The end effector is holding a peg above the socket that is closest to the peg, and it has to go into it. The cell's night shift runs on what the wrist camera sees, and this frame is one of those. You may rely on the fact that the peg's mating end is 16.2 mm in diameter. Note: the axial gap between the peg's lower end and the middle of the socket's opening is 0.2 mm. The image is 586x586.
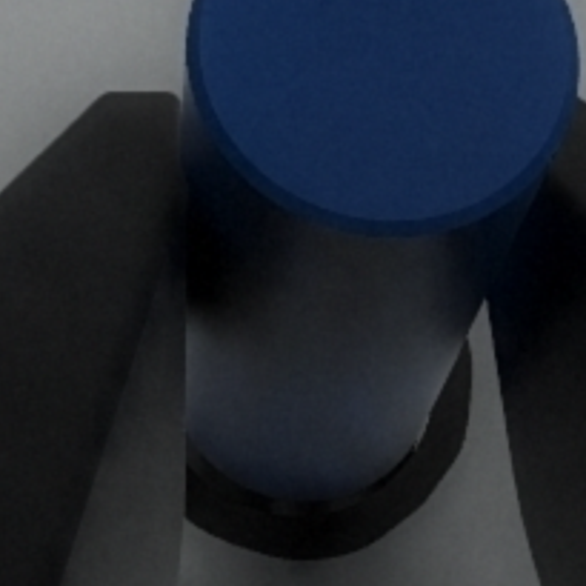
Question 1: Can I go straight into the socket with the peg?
Yes. It's lined up and straight, so guide it straight in.
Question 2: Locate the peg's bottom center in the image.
(300, 367)
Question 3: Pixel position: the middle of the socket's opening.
(293, 372)
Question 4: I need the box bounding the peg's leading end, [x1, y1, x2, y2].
[167, 239, 433, 503]
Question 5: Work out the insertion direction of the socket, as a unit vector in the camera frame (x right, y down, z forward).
[0.00, 0.50, 0.87]
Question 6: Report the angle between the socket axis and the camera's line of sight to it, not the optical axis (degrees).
16°
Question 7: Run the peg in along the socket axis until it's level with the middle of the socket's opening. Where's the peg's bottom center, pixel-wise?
(300, 368)
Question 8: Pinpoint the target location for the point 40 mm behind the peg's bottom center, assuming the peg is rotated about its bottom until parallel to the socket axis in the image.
(357, 123)
